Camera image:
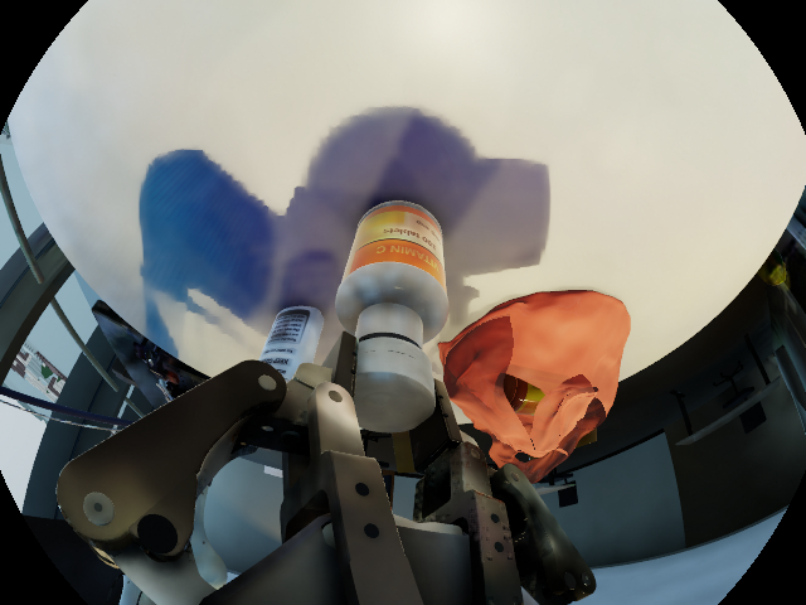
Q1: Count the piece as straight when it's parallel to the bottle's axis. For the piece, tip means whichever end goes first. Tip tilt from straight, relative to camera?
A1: 12.2° away from the camera.
